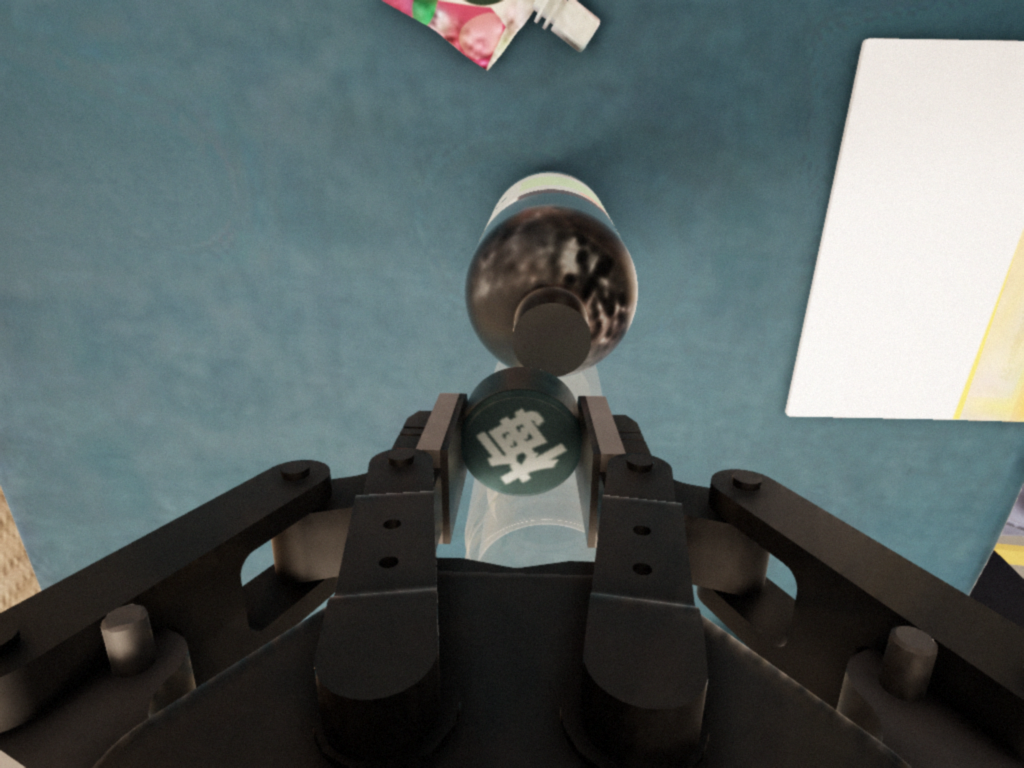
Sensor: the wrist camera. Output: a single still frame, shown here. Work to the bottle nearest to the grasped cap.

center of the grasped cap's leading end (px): [522, 418]
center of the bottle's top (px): [551, 341]
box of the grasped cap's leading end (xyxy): [465, 366, 578, 466]
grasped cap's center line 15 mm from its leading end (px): [521, 447]
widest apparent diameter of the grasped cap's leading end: 114 px
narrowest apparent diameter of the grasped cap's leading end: 100 px
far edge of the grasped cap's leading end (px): [521, 466]
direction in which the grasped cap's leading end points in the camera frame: [0.03, -0.42, 0.91]
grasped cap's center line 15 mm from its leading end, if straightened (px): [520, 447]
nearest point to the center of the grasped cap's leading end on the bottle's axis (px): [553, 386]
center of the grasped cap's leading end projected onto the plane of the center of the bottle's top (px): [525, 368]
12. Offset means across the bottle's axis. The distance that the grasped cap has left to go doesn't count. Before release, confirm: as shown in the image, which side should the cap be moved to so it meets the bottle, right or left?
Right
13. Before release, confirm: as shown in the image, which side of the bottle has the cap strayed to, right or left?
Left
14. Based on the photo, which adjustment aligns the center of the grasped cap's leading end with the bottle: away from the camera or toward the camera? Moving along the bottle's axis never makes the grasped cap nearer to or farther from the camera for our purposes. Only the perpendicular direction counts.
toward
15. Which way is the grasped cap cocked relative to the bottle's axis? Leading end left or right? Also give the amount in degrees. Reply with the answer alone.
left, 1°
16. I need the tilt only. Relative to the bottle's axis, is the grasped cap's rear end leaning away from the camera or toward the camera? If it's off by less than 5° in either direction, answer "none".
none
